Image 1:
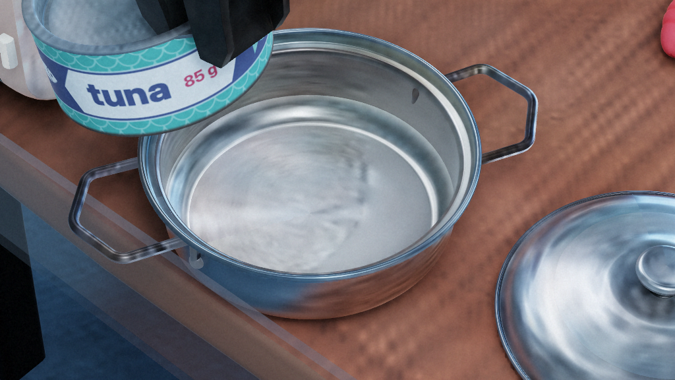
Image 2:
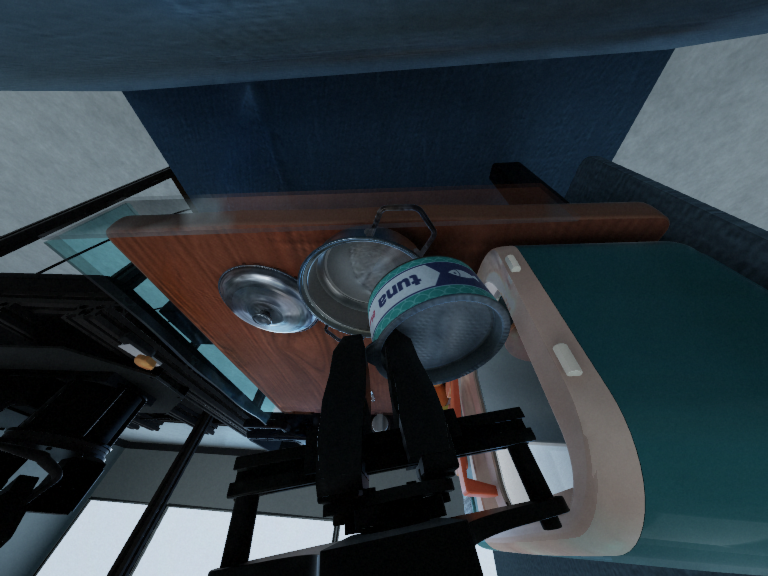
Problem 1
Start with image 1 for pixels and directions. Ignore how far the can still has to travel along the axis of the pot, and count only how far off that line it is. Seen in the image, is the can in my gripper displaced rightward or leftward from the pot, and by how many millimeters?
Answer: Leftward, 41.3 mm
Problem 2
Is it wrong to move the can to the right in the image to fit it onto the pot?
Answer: No
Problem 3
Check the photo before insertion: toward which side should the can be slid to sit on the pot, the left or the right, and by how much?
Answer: The right, 41.3 mm
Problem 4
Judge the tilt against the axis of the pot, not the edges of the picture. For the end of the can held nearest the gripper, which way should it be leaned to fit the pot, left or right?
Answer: right
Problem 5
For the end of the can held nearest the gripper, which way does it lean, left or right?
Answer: left
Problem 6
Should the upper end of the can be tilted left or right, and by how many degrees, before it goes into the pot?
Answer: Right, 12 degrees
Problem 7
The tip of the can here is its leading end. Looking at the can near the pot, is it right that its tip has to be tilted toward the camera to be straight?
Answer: No
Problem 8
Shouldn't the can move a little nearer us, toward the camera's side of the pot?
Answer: Yes
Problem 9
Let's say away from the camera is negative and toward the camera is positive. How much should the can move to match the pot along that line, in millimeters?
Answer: +11.1 mm
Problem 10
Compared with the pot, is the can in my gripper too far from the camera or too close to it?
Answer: It's too far from the camera.
